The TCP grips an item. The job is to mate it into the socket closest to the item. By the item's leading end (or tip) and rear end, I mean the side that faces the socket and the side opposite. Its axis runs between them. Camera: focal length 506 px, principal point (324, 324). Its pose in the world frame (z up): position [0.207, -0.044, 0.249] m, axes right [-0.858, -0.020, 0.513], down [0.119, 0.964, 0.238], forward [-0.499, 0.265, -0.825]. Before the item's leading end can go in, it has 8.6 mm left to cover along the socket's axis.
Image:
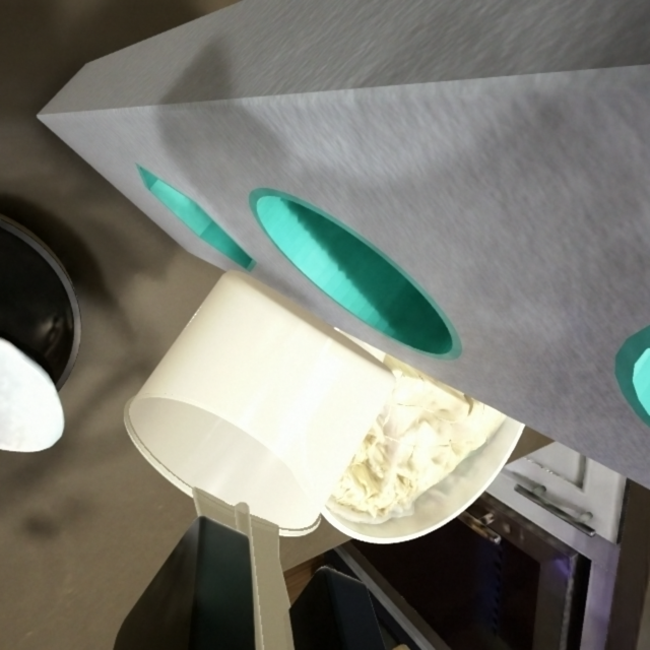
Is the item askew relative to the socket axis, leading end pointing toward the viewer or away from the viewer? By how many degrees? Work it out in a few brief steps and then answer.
If it were straight, the item would be seen about 82° from end-on
It's seen about 93° from end-on
Its rear end leans 93 - 82 = 11° away from the viewer, so its leading end points toward the viewer
=> Toward, 11°

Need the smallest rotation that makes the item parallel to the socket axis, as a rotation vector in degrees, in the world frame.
[5, -5, -10]

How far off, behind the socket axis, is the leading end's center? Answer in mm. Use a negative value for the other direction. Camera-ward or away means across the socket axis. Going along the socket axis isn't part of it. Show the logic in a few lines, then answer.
Leading end at (315, 320), socket at (350, 281)
Gap along the axis ≈ 8.6 mm
Pushed straight in, it lands at (339, 290)
Its miss has a component of 14.0 px away from the viewer
Scale that way ≈ 1.12 px/mm
Offset = 14.0 / 1.12 = 12.5 mm
=> 12.5

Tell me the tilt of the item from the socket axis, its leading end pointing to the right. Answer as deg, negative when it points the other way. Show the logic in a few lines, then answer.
Leading end at (315, 320)
30 mm back along its center line: (242, 433)
If it were straight, that would be at (229, 431)
The difference has a component of 11.7 px to the right
At about 4.62 px/mm, that's 11.7 / 4.62 = 2.5 mm
Its rear end leans asin(2.5 / 30) = 5° that way, so its leading end points to the left
=> -5

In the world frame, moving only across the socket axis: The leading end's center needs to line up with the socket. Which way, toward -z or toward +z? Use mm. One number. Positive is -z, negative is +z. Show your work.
Move to the right ≈ 0.6 mm, along [-0.61, 0.58, 0.54]
Move away from the viewer ≈ -12.5 mm, along [-0.39, 0.37, -0.84]
z: 0.6 × 0.54 + -12.5 × -0.84 = 10.8 mm
=> -10.8

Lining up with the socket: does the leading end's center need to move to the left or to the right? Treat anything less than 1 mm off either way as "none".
none

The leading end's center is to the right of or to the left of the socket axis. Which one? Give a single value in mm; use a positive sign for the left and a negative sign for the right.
0.6
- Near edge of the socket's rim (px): (374, 250)
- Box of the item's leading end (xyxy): [230, 266, 399, 376]
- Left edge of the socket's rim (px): (256, 207)
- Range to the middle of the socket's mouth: 10.1 cm
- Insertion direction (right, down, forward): [0.61, -0.78, 0.15]
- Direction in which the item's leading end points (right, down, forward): [0.55, -0.84, -0.05]
